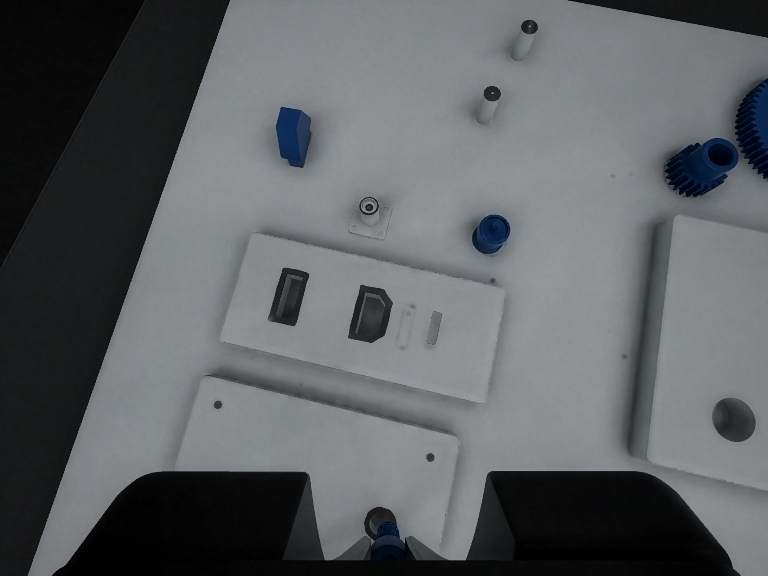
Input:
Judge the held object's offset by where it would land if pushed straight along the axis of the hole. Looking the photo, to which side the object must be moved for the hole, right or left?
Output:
Left
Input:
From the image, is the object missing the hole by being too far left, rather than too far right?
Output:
No
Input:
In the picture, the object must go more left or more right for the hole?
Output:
More left
